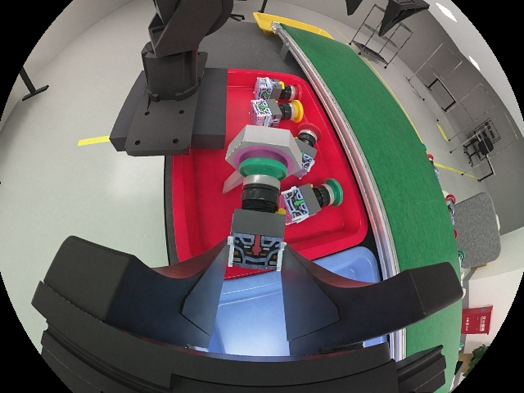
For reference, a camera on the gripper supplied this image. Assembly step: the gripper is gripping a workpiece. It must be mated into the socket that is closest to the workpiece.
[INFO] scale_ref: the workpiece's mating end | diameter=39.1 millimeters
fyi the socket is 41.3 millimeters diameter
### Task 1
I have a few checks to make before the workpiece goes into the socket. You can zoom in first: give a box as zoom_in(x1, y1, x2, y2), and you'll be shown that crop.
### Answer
zoom_in(210, 90, 380, 260)
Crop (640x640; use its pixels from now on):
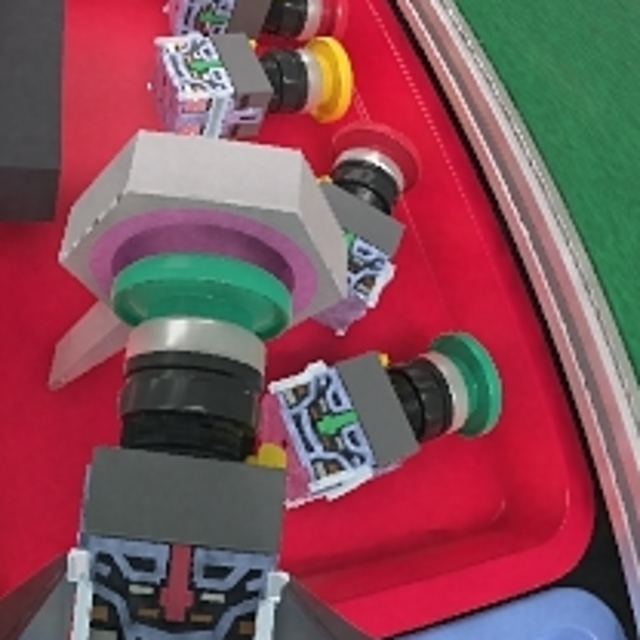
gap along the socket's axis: 3.1 mm
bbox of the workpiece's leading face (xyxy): [123, 245, 284, 313]
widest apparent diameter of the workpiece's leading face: 162 px
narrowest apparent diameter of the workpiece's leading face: 66 px
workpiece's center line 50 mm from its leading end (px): (178, 513)
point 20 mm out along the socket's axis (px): (192, 358)
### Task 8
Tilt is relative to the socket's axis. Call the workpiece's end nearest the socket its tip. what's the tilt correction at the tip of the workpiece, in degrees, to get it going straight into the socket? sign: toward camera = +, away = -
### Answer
-8°
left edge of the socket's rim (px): (111, 268)
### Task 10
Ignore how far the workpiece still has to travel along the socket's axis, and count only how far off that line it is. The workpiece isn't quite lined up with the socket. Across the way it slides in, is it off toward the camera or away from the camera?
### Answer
toward
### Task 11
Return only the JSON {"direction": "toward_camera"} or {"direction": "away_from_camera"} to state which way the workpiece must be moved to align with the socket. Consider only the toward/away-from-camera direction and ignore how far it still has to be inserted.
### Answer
{"direction": "away_from_camera"}
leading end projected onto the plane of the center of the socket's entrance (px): (205, 271)
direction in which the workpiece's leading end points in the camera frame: [0.10, -0.96, 0.25]
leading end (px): (203, 283)
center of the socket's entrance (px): (202, 279)
